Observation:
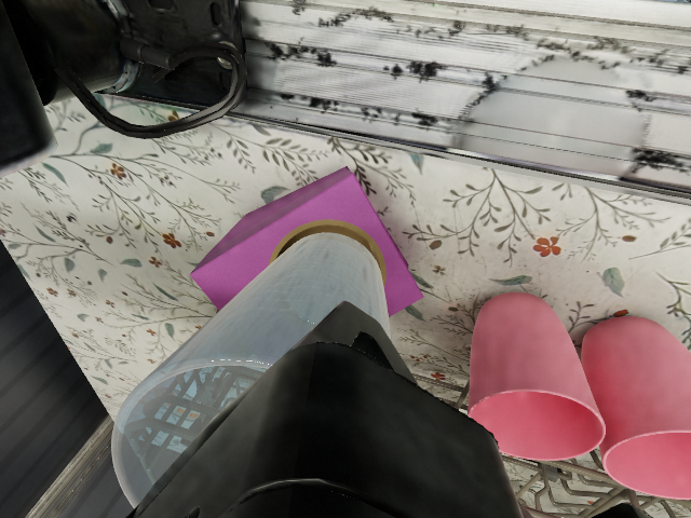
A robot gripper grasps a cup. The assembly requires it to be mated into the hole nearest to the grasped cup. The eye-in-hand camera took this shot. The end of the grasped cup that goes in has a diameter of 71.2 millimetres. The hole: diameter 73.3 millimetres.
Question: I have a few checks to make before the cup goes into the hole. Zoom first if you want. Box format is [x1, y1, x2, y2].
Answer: [190, 140, 410, 360]
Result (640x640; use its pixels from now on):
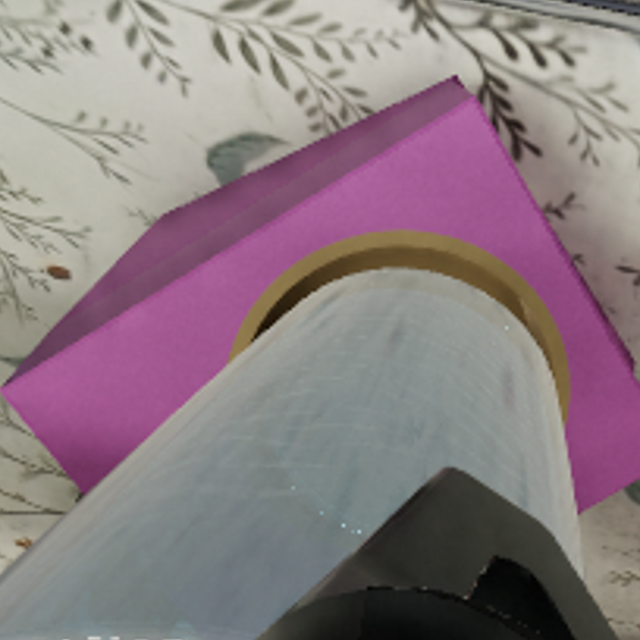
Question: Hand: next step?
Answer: Tilt the cup's rear end 13° to the right, pivoting on its leading end. Shift the cup 2.7 mm further from the camera. Then slide it straight in.
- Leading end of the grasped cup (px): [405, 413]
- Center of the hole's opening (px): [399, 400]
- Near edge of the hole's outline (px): [371, 248]
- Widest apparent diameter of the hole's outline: 316 px
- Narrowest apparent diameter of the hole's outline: 293 px
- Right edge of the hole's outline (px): [553, 371]
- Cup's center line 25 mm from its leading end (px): [387, 465]
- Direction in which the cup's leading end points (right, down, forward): [0.10, -0.34, 0.93]
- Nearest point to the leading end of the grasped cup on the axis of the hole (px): [404, 425]
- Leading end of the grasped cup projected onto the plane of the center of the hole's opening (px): [400, 389]
